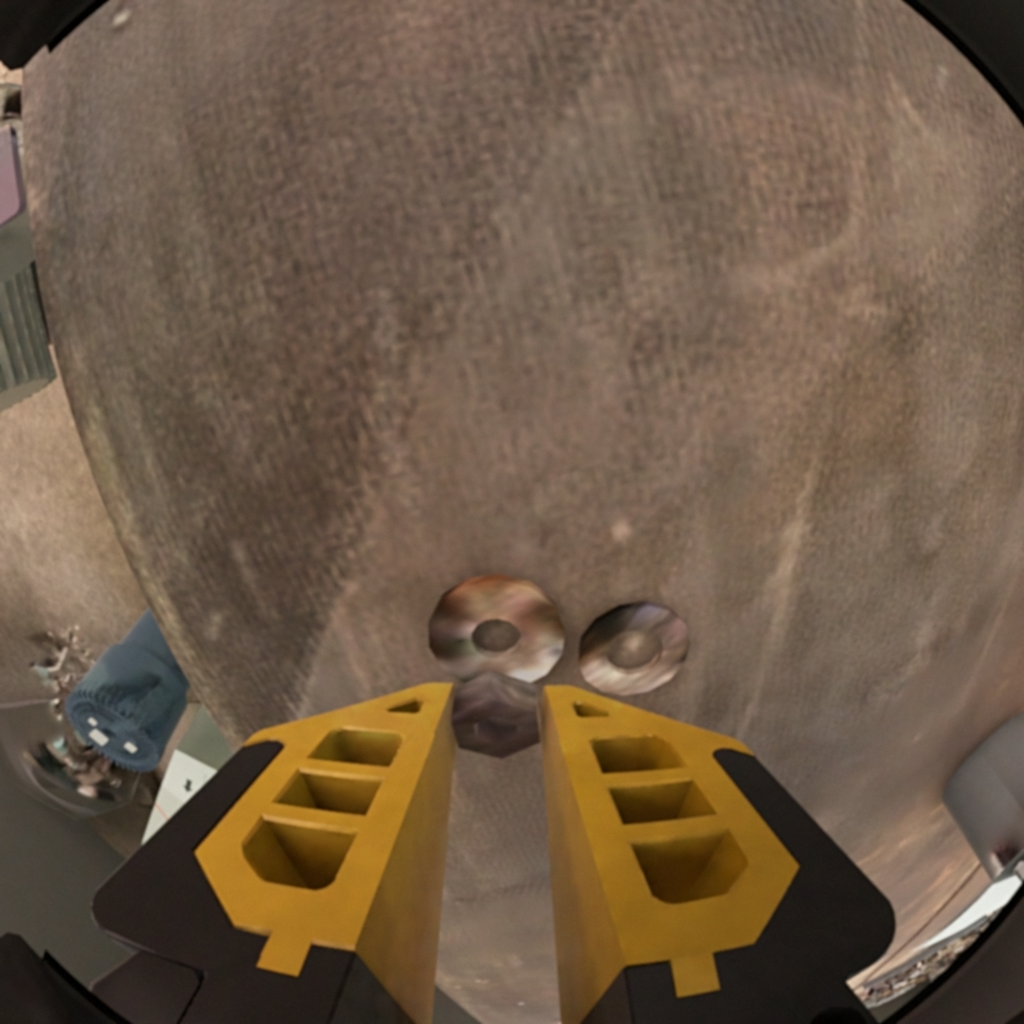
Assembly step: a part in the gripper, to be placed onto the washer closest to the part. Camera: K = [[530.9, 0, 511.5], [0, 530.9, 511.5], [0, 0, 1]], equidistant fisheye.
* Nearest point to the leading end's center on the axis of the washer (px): (496, 701)
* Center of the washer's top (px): (496, 639)
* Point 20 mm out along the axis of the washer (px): (496, 703)
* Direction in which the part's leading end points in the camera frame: [0.00, -0.47, 0.88]
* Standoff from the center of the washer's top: 20 mm
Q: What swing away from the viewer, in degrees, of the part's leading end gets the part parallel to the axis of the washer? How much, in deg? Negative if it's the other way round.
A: 5
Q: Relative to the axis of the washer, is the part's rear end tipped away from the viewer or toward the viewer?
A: Away
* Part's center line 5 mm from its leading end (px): (496, 723)
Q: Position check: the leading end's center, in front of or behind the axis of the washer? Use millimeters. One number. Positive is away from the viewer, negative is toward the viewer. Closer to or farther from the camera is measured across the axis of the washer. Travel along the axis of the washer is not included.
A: 0
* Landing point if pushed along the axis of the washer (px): (496, 640)
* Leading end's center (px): (496, 702)
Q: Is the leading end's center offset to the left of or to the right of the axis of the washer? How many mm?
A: 0 mm
